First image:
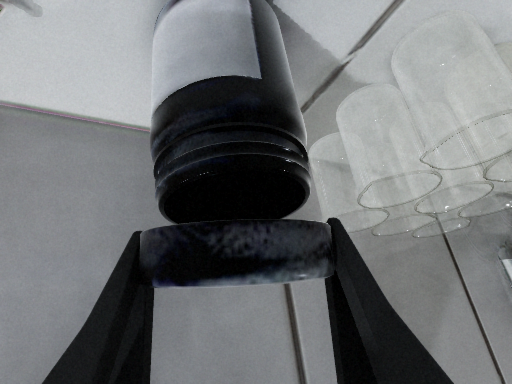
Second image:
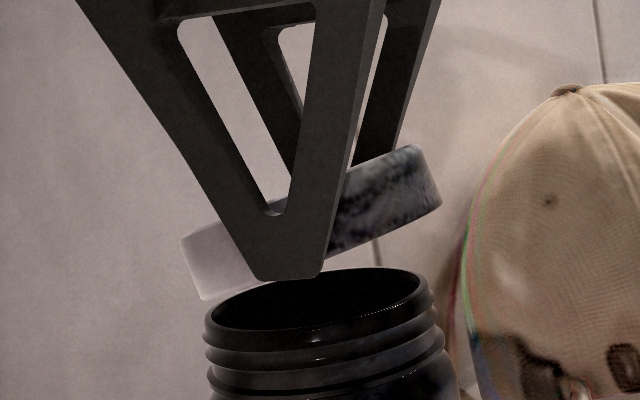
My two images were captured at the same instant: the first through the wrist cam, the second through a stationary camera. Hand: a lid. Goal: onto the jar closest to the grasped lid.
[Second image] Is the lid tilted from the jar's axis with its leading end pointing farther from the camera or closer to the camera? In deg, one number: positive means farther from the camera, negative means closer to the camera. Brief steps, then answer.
If it were straight, the lid would be seen about 78° from end-on
It's seen about 87° from end-on
Its rear end leans 87 - 78 = 9° farther from the camera, so its leading end points closer to the camera
Answer: -9
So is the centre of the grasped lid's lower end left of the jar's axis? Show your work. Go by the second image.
Leading end at (322, 251), jar at (315, 296)
Gap along the axis ≈ 11.2 mm
Pushed straight on, it lands at (330, 294)
Its miss has a component of 14.9 px right
Scale that way ≈ 3.99 px/mm
Offset = 14.9 / 3.99 = 3.7 mm
Answer: No
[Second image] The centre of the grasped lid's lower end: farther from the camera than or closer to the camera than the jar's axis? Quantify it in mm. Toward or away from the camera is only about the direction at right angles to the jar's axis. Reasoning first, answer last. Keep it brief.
The second image: leading end at (322, 251), jar at (315, 296)
The first image: leading end at (237, 231), jar at (236, 206)
Let g be the gap along the axis, d the offset away from the second image's camera, and s the offset to the right in the second image
s ≈ 3.7 mm
In the second image it looks 10.7 mm out along the axis: 0.97 g + 0.24 d = 10.7
In the first image it looks -0.7 mm across the axis (right is positive): -0.96 d - 0.28 s = -0.7
Solving: g = 11.1 mm, d = -0.4 mm
Answer: Closer, 0.4 mm
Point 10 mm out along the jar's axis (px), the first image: (239, 231)
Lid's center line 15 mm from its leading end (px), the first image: (238, 274)
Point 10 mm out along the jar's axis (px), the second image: (308, 258)
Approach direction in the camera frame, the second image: [0.17, 0.97, 0.16]
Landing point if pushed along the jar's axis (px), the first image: (234, 202)
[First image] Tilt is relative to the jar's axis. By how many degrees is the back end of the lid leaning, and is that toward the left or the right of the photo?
4°, toward the left.
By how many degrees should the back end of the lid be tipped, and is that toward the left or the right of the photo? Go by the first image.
4°, toward the right.
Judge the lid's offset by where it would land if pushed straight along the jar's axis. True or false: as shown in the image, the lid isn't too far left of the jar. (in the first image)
False
